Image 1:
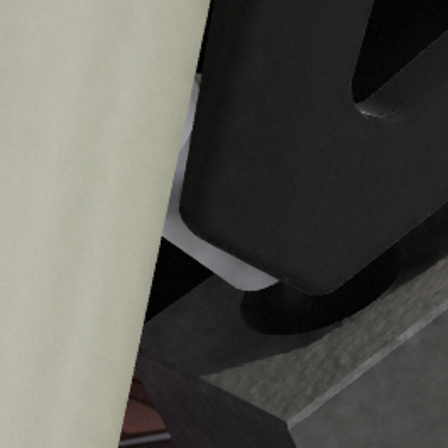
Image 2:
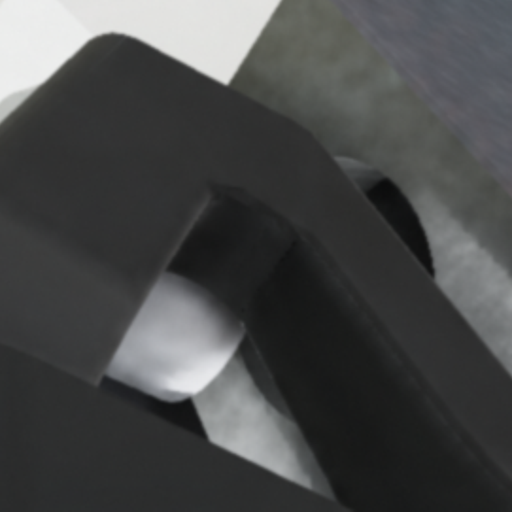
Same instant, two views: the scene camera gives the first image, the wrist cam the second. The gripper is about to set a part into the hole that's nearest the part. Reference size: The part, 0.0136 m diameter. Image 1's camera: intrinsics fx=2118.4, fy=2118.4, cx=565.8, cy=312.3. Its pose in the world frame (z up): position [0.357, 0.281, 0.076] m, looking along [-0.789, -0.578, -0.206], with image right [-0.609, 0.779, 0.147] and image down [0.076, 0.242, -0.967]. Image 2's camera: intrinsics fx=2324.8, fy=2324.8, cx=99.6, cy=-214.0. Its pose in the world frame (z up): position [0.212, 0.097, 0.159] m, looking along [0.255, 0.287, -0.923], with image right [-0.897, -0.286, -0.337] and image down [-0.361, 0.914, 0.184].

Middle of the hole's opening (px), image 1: [322, 281]
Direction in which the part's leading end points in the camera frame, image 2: [0.85, 0.43, 0.31]
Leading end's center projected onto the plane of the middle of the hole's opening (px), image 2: [303, 286]
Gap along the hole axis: 7.8 mm
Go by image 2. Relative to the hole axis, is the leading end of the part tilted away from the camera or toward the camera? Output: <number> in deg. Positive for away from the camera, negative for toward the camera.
-19
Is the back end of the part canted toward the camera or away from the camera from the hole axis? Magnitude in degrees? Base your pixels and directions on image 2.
Away, 19°
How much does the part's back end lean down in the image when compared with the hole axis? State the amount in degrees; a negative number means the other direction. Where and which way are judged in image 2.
-19
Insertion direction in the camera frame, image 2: [0.73, 0.16, 0.67]
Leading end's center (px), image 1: [279, 221]
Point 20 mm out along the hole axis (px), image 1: [232, 86]
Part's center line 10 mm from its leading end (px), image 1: [192, 160]
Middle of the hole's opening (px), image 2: [329, 293]
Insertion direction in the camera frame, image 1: [0.31, 0.79, 0.52]
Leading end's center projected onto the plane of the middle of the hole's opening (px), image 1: [313, 295]
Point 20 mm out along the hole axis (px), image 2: [69, 286]
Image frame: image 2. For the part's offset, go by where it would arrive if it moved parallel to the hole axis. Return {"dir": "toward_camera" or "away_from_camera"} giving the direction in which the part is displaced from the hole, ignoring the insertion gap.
{"dir": "away_from_camera"}
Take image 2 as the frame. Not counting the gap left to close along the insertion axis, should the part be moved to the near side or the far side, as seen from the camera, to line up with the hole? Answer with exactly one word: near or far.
near
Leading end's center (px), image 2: [208, 283]
